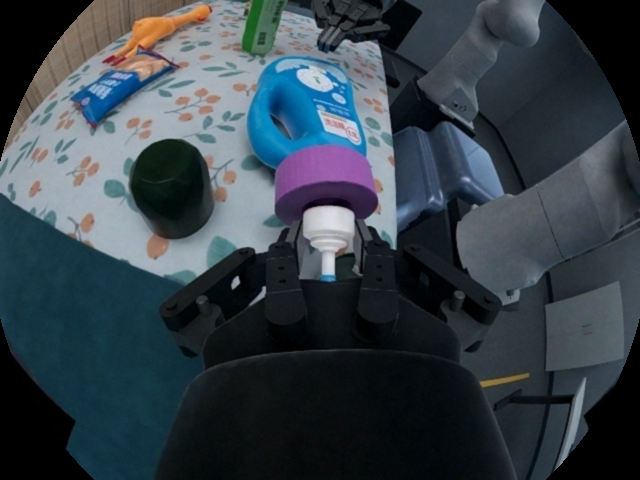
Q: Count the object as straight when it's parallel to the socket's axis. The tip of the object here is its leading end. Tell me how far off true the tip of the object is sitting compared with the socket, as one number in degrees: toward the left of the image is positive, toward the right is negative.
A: -6°
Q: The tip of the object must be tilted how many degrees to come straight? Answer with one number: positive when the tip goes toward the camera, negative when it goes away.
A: -6°
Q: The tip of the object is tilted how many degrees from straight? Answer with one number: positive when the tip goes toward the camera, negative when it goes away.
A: +6°
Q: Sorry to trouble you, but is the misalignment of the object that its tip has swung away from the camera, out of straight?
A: No
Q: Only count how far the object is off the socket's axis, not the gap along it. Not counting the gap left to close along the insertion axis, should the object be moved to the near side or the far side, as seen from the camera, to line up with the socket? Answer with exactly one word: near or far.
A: far
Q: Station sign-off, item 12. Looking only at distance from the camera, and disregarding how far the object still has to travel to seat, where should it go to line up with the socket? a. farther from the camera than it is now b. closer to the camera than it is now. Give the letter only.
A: a
